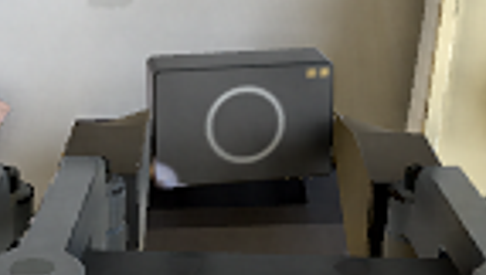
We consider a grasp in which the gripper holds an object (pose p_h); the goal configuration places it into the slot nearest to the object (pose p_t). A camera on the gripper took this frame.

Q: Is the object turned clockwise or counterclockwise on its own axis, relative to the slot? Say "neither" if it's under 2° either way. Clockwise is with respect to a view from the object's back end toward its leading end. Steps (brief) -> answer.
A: Across its leading end, its midline runs from (150, 179) to (325, 166)
Matched to the slot, that would run from (149, 173) to (328, 172)
So it's rolled about 10° counterclockwise
=> counterclockwise
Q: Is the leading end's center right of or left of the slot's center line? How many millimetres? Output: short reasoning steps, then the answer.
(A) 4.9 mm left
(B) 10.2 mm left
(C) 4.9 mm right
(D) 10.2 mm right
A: Leading end at (239, 173), slot at (215, 194)
Gap along the axis ≈ 4.8 mm
Pushed straight in, it lands at (239, 194)
Its miss has a component of 24.2 px right
Scale that way ≈ 4.94 px/mm
Offset = 24.2 / 4.94 = 4.9 mm
=> C
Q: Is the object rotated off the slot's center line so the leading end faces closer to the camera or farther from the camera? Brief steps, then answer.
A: If it were straight, the object would be seen about 64° from end-on
It's seen about 69° from end-on
Its back end leans 69 - 64 = 5° farther from the camera, so its leading end points closer to the camera
=> closer
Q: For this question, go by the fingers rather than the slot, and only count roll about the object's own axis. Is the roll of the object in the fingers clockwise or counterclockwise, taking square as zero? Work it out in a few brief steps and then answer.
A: Across its leading end, its midline runs from (150, 179) to (325, 166)
Square in the fingers, that would run from (149, 173) to (328, 172)
So it's rolled about 11° counterclockwise
=> counterclockwise
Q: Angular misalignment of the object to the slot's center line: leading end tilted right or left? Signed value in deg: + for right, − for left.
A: -2
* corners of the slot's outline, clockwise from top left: (126, 184), (303, 178), (308, 204), (123, 210)
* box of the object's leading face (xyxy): [146, 157, 333, 189]
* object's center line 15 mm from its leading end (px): (239, 101)
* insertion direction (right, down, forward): [0.03, 0.96, 0.27]
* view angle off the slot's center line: 63°
